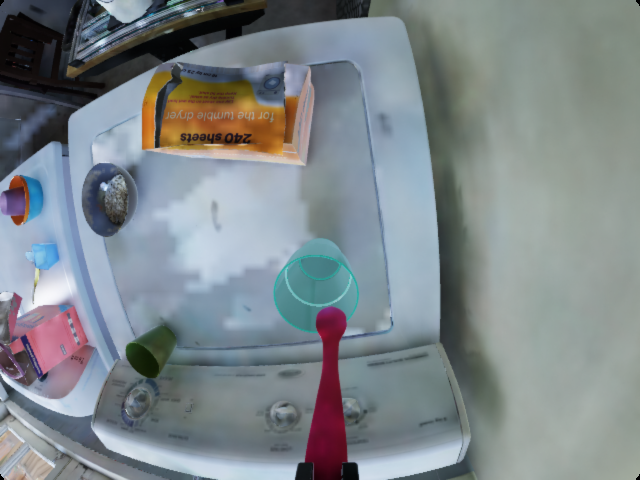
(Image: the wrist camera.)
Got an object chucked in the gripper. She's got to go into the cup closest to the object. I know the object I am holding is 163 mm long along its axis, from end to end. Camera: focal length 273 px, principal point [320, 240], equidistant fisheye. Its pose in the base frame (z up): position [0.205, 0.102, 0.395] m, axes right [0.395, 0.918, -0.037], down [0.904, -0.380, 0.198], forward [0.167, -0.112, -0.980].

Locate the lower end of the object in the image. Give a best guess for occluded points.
[331, 307]
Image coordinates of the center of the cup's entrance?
[315, 296]
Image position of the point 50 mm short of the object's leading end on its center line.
[330, 343]
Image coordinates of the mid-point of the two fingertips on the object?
[327, 476]
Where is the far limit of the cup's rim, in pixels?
[314, 331]
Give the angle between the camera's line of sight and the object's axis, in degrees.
33°
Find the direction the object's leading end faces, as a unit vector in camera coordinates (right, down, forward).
[0.05, -0.32, 0.95]
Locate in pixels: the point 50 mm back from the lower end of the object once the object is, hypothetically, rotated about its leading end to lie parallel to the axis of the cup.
[331, 337]
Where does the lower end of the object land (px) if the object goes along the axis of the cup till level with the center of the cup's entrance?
[331, 293]
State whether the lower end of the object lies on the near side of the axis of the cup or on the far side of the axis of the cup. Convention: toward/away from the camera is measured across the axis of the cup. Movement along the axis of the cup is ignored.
Near side
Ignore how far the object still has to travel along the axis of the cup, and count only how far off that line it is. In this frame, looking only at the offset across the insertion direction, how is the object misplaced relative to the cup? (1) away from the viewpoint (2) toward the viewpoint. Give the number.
2
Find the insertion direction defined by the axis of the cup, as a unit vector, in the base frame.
[0.00, 0.00, -1.00]
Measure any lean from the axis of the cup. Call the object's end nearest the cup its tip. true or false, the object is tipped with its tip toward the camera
true
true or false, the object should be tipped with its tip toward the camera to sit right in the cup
false
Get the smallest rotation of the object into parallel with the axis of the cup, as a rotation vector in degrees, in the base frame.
[-4, -6, 0]
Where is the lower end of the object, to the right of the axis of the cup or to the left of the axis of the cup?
Right
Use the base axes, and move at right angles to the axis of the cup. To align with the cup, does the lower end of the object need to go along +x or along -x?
-x
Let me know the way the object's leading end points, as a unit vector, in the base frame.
[-0.11, 0.07, -0.99]
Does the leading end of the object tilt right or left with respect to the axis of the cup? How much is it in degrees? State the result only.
Right, 1°
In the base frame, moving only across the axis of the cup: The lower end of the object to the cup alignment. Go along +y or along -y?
-y
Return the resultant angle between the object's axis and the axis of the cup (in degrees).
7°
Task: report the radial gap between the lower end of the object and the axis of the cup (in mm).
16 mm
